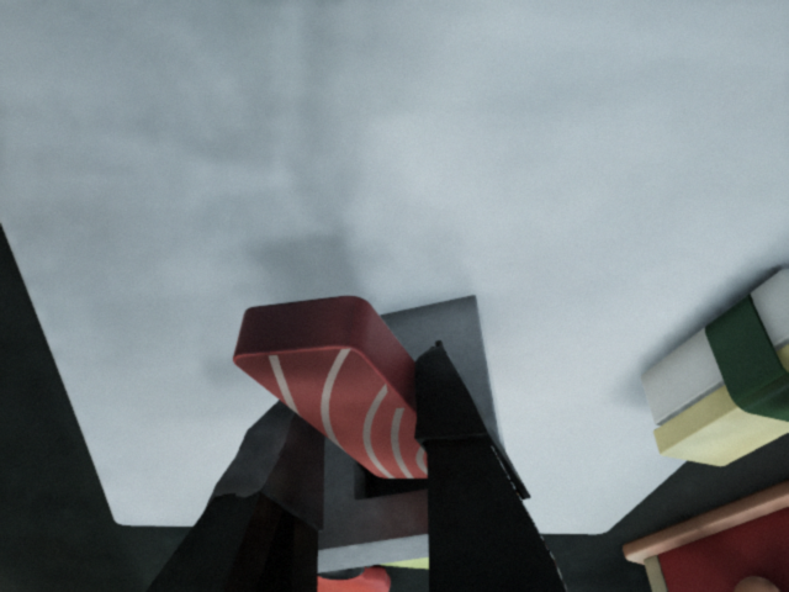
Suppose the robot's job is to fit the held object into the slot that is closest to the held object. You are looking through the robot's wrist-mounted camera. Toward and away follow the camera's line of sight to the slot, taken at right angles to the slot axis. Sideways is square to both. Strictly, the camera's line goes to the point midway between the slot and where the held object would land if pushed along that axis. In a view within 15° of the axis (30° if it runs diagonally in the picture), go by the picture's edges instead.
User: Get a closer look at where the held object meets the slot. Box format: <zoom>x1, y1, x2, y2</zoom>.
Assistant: <zoom>150, 160, 560, 570</zoom>
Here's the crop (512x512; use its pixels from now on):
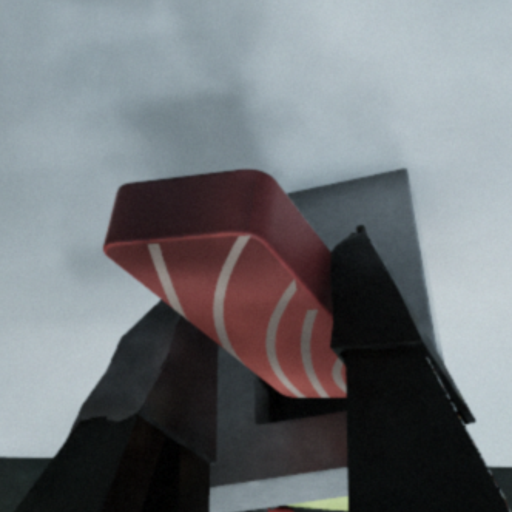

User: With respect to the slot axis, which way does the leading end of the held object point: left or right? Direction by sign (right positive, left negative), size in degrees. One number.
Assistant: 7

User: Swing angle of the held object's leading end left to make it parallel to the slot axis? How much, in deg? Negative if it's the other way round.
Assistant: 7

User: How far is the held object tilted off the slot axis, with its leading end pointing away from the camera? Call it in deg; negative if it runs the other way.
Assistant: 3

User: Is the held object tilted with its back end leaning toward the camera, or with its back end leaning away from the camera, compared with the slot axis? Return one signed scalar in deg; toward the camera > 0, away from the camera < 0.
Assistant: 3

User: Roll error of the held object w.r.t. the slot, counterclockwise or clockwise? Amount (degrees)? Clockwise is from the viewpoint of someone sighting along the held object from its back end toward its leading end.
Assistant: clockwise, 11°

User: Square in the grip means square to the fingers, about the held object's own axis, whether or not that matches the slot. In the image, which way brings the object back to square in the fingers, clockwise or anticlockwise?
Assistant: anticlockwise
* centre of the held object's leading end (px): (345, 373)
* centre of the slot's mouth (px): (315, 388)
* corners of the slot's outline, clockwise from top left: (254, 372), (375, 351), (381, 405), (255, 425)
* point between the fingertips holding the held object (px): (271, 265)
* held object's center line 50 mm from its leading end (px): (249, 278)
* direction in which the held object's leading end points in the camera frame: [0.36, 0.51, 0.78]
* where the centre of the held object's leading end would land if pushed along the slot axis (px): (350, 382)
